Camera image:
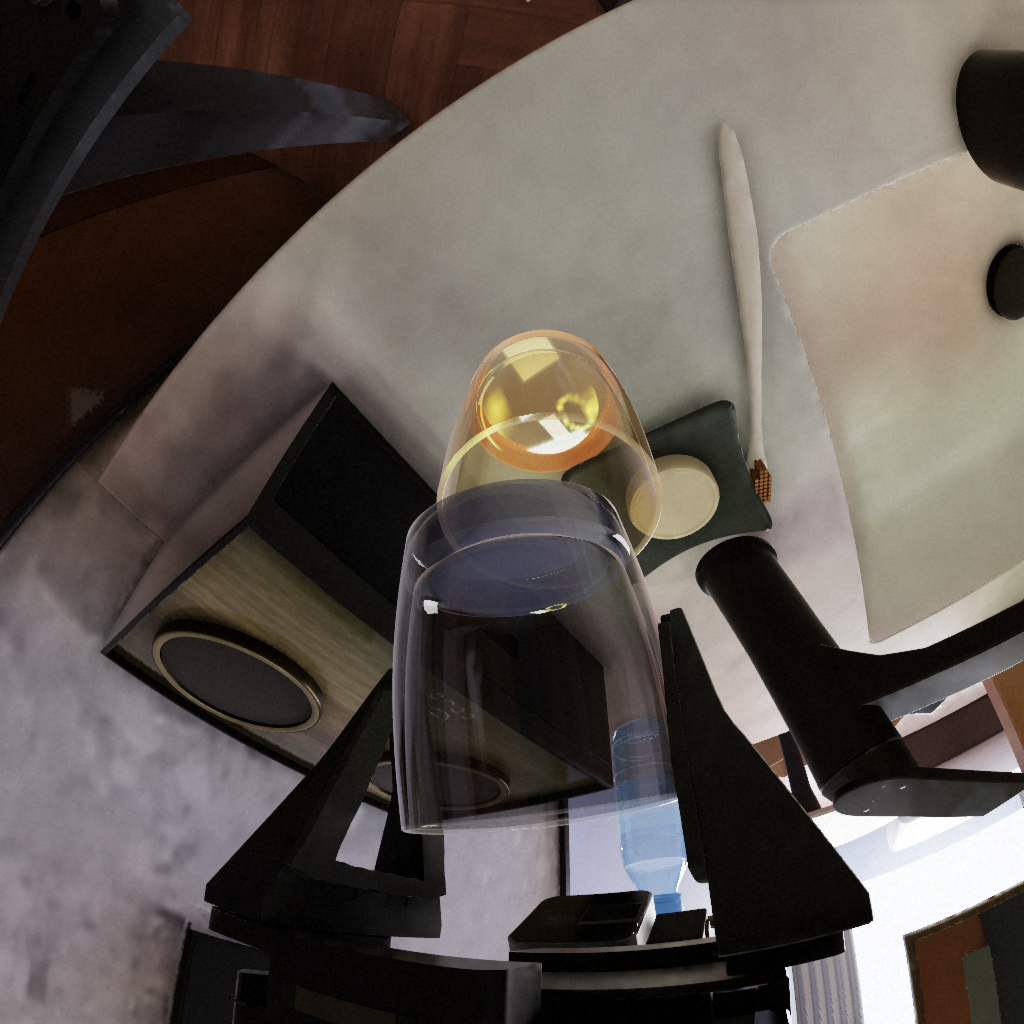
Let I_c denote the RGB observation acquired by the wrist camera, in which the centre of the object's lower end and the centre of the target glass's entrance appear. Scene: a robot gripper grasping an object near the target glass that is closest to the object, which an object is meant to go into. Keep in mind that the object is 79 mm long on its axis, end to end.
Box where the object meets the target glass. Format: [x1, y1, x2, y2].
[260, 400, 840, 980]
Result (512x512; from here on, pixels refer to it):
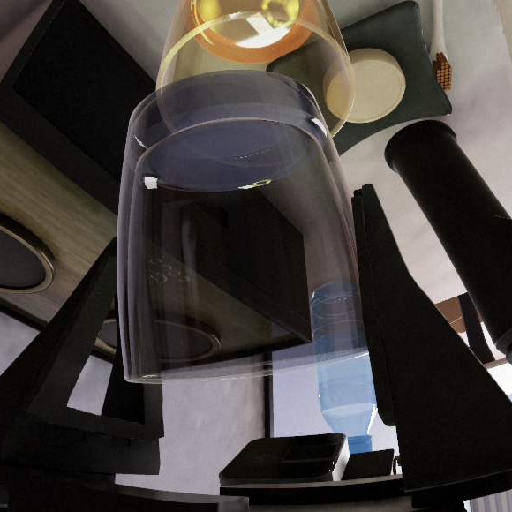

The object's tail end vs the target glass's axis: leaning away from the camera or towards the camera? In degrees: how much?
18.4 deg away

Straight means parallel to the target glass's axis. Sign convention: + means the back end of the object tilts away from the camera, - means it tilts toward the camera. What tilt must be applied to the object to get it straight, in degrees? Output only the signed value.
-18.4

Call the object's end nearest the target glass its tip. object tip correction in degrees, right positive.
7.1

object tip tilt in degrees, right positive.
-7.1

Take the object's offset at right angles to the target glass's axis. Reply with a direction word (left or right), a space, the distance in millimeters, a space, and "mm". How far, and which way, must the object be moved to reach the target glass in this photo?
right 11.2 mm

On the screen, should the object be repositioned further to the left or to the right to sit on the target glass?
It should be repositioned further to the right.

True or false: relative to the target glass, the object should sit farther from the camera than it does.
True
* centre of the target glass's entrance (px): (256, 100)
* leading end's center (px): (223, 120)
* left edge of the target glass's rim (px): (161, 101)
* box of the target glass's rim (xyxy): [161, 18, 350, 164]
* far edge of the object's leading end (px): (223, 159)
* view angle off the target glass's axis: 40.3 deg
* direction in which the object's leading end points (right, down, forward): [-0.11, -0.84, 0.52]
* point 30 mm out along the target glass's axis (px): (259, 163)
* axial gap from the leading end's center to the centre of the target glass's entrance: 13.1 mm
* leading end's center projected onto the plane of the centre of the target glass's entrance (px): (224, 95)
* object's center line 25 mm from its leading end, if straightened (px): (221, 179)
